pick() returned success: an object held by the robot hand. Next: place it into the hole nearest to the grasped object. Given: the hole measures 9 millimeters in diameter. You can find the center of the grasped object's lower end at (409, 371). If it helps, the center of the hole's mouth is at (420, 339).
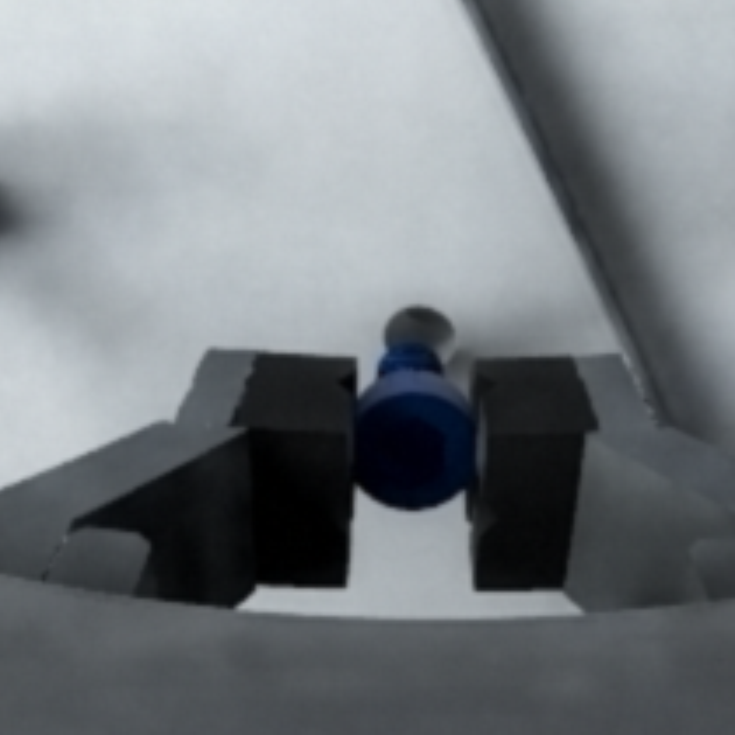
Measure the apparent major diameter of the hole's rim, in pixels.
71
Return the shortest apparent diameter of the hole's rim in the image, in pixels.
62
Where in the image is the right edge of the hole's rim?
(454, 347)
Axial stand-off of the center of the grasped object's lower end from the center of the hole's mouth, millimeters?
5 mm
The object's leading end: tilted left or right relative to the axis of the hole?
Left
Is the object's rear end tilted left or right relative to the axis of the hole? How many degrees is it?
5 deg right
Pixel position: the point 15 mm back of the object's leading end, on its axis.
(411, 410)
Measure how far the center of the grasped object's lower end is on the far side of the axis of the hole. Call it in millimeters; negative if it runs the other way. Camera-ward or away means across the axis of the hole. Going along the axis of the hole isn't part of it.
2
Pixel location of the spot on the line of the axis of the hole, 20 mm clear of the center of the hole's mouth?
(399, 419)
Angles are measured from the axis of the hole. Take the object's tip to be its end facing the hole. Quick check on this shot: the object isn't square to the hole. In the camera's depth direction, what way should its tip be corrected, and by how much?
Toward the camera, 13°
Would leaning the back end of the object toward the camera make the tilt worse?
Yes
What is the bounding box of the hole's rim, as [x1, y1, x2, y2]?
[384, 307, 455, 369]
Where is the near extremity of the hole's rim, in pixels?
(427, 308)
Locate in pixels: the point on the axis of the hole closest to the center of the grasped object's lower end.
(415, 355)
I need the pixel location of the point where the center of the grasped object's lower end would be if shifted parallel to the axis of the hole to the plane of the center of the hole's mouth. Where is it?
(413, 355)
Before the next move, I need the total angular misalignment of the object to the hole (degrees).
14
